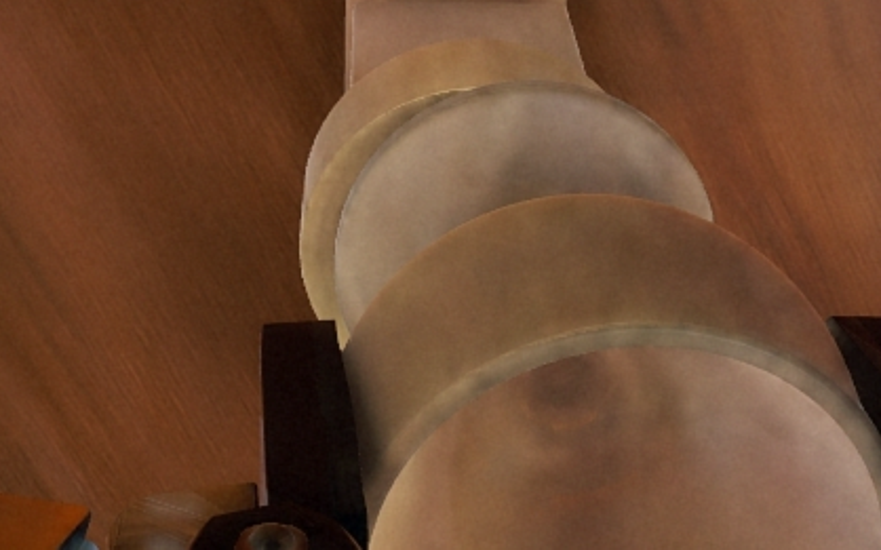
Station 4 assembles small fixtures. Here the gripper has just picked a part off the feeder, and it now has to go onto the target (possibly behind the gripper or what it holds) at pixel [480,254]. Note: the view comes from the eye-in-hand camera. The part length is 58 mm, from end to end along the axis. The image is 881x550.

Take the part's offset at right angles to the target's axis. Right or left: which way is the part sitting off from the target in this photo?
right
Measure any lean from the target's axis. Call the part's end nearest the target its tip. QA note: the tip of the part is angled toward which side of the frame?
Left
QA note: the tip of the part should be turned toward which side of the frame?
Right
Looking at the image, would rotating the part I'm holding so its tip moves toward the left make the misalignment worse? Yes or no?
Yes
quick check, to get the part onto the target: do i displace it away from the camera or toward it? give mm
away from the camera, 0.9 mm
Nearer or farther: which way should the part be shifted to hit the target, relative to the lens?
Farther
